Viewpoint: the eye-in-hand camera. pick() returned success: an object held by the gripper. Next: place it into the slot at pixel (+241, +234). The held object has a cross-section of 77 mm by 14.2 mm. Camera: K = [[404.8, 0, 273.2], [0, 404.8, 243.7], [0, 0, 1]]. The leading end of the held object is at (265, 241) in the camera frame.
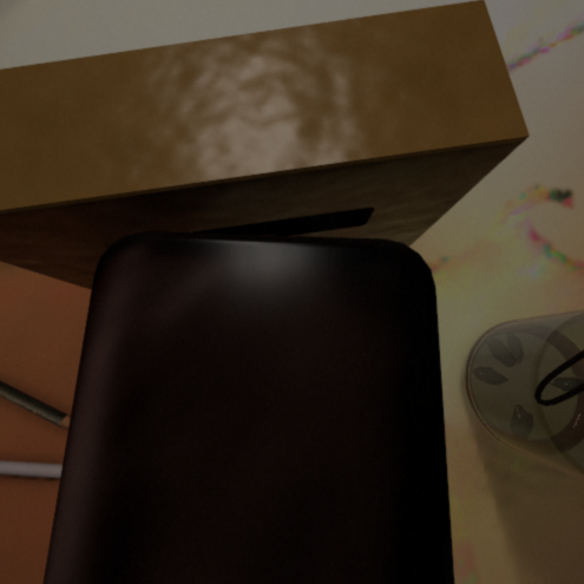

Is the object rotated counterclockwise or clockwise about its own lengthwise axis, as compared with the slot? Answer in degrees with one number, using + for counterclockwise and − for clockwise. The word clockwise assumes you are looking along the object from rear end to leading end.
-1

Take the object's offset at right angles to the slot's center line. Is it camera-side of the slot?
Yes.

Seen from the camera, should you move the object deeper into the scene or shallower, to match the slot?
Deeper

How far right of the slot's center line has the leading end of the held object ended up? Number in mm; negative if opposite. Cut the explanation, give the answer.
6

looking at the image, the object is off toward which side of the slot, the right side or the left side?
the right side
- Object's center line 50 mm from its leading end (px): (253, 468)
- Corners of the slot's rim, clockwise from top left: (100, 244), (376, 206), (365, 225), (125, 258)
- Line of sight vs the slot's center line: 73°
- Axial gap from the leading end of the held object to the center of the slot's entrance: 10 mm
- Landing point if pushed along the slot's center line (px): (260, 201)
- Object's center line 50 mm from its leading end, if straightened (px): (294, 466)
